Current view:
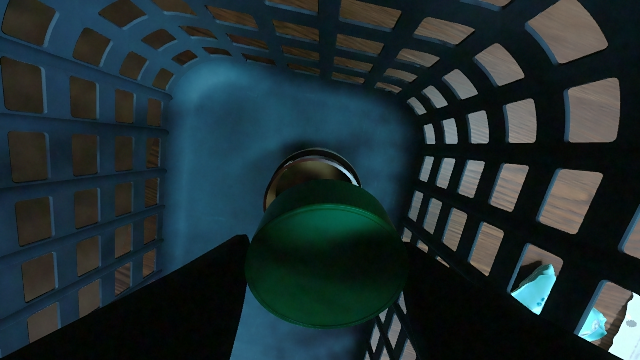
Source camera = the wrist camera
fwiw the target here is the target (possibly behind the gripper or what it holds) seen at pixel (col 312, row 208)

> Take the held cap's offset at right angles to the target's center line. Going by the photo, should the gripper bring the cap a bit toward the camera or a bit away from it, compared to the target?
A bit toward the camera, 10.9 mm.

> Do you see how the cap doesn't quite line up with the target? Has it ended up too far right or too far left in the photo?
It's ended up too far right.

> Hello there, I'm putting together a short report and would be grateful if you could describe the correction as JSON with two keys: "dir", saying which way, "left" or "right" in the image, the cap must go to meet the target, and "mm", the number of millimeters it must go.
{"dir": "left", "mm": 8.3}

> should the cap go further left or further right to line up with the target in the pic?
further left

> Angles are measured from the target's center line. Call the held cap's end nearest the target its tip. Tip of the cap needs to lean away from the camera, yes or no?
Yes

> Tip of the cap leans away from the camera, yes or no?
No

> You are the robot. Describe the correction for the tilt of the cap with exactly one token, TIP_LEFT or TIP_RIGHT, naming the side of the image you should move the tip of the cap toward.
TIP_RIGHT
